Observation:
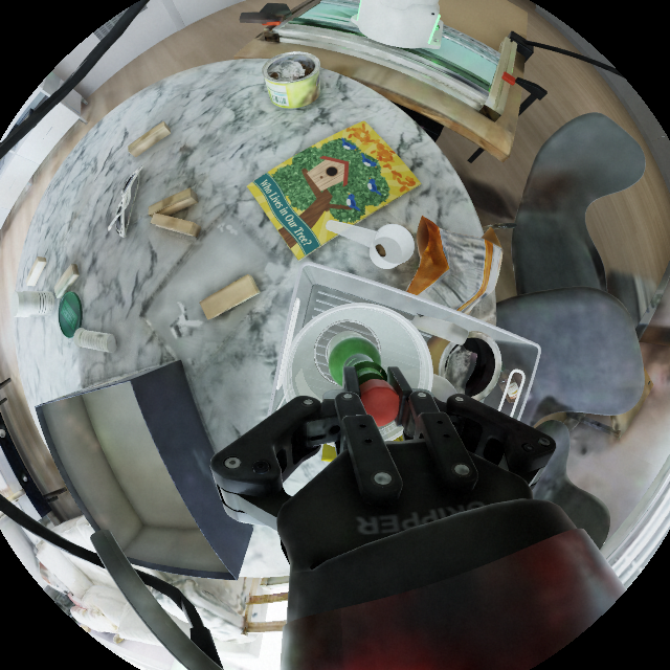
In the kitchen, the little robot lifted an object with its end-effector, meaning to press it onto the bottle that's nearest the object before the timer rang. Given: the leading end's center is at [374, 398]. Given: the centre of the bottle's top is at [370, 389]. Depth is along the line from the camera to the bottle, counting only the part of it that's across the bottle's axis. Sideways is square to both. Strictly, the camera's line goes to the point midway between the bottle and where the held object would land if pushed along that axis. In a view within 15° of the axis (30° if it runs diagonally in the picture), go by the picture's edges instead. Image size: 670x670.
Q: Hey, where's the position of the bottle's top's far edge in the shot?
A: [377, 404]
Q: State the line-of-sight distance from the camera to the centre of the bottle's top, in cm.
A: 15.6 cm
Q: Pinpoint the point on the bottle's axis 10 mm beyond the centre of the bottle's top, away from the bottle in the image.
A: [372, 395]
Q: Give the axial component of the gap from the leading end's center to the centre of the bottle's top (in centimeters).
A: 0.20 cm
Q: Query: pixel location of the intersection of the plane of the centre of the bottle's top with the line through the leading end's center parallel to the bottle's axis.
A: [374, 397]
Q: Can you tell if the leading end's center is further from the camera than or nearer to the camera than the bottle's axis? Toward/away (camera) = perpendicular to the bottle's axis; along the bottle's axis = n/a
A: Further
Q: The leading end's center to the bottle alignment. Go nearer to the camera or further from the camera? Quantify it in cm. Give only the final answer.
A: Nearer, 0.51 cm
